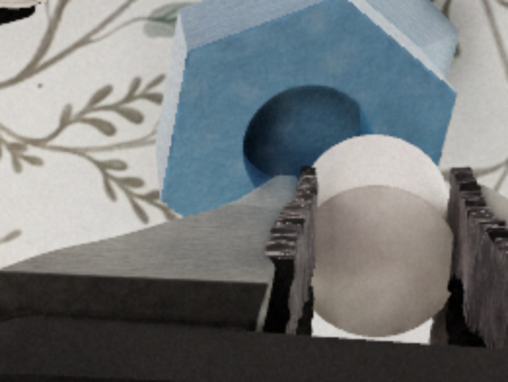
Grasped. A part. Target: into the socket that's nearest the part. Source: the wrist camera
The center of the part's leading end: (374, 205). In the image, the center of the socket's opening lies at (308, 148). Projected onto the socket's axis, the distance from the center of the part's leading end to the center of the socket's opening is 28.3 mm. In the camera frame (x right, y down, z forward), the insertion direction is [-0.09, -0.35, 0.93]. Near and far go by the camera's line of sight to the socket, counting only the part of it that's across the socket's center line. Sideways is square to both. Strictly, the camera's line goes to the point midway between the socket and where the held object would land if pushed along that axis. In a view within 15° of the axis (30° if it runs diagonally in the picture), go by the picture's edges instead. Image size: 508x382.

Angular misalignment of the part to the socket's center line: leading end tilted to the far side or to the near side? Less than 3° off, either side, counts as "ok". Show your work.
Leading end at (374, 205)
20 mm back along its center line: (375, 261)
If it were straight, that would be at (406, 270)
The difference has a component of 18.7 px to the near side
At about 7.47 px/mm, that's 18.7 / 7.47 = 2.5 mm
Its back end leans asin(2.5 / 20) = 7° that way, so its leading end points to the far side
Answer: Far side
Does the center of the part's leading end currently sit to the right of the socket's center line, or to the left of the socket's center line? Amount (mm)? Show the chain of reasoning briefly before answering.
Leading end at (374, 205), socket at (308, 148)
Gap along the axis ≈ 28.3 mm
Pushed straight in, it lands at (338, 134)
Its miss has a component of 33.2 px right
Scale that way ≈ 6.49 px/mm
Offset = 33.2 / 6.49 = 5.1 mm
Answer: 5.1 mm right
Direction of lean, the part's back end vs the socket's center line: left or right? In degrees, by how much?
8° left
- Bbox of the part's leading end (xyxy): [300, 134, 448, 273]
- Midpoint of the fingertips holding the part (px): (376, 234)
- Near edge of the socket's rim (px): (282, 91)
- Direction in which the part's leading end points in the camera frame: [0.09, -0.30, 0.95]
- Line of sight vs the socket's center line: 22°
